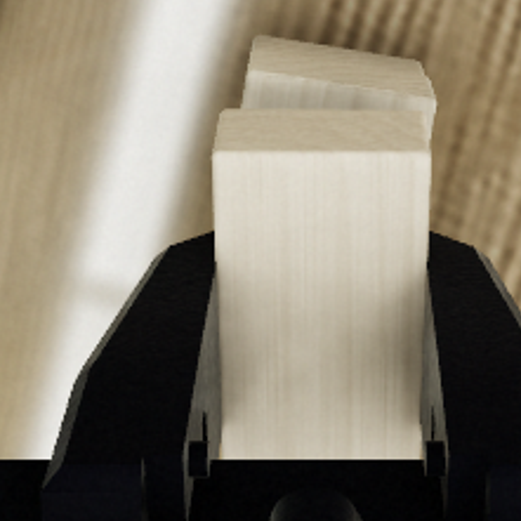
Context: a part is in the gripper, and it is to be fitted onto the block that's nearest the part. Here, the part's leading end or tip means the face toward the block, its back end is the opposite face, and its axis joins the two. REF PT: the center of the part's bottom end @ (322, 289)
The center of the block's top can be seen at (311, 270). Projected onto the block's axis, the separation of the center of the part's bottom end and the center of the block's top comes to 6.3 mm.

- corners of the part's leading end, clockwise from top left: (220, 106), (425, 107), (414, 452), (231, 451)
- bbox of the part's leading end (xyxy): [220, 106, 425, 452]
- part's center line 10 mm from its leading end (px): (321, 329)
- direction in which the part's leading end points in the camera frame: [-0.01, -0.39, 0.92]
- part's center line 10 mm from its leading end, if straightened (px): (323, 319)
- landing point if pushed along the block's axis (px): (322, 272)
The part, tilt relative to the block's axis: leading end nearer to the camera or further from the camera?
nearer
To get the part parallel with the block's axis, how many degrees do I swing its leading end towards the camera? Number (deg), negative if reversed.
-9
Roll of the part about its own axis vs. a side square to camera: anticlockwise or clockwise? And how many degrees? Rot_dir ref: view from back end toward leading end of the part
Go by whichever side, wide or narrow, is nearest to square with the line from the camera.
1° anticlockwise
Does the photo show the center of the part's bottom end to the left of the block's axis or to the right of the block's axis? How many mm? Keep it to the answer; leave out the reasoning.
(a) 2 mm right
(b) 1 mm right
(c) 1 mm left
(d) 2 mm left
a
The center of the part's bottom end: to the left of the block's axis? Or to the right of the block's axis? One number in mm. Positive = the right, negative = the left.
2
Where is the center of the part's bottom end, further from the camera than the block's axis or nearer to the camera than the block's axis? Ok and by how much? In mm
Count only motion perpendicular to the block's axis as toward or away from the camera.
0 mm
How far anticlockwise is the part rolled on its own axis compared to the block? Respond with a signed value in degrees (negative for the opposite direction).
9
